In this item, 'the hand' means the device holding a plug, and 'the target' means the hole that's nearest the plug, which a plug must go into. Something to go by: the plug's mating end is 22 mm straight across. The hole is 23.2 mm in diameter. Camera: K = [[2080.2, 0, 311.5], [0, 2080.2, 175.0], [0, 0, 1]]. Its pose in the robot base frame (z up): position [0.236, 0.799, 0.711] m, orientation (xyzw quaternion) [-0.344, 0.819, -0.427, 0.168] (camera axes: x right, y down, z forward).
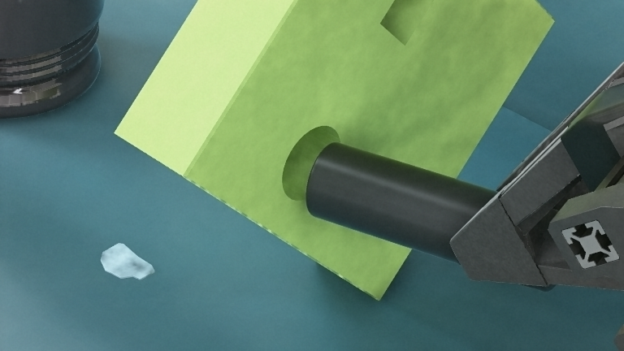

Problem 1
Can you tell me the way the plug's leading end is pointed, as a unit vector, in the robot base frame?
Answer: [0.96, 0.26, -0.03]
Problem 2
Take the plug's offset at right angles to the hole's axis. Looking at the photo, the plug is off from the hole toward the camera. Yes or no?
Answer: No
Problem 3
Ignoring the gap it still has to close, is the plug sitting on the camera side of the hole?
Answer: No
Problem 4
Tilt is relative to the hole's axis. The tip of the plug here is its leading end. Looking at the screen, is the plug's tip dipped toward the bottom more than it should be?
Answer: Yes
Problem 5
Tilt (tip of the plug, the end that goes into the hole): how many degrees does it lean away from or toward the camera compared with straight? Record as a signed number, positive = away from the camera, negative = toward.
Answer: -9.8°
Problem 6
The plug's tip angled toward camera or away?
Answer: toward
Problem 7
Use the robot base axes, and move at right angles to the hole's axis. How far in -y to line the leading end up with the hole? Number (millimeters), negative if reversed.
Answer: +0.4
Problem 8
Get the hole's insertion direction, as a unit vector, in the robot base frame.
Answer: [1.00, 0.00, 0.00]
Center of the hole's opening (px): [311, 163]
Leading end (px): [323, 178]
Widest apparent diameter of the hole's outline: 82 px
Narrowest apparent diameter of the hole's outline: 47 px
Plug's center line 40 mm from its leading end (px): [451, 219]
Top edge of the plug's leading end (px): [337, 142]
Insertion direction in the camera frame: [-0.71, -0.42, 0.57]
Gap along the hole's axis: 5.3 mm
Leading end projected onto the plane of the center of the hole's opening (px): [310, 170]
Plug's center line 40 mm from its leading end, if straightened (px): [429, 241]
